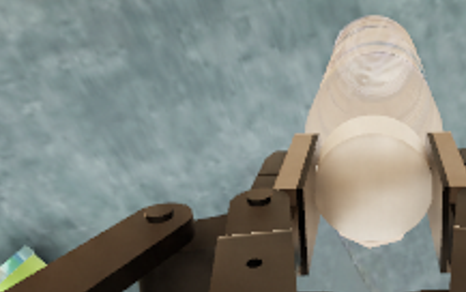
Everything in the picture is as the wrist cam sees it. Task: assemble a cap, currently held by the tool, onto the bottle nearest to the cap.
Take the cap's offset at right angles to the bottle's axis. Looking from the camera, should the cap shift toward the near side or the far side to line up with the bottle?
Far side

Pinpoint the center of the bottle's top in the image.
[373, 209]

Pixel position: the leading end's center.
[373, 167]

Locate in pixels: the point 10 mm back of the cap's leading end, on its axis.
[373, 183]

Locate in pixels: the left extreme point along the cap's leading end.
[317, 166]

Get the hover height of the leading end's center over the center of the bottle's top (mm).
2.4

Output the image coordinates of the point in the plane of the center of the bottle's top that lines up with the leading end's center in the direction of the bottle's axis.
[373, 163]

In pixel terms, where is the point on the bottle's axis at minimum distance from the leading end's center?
[373, 212]
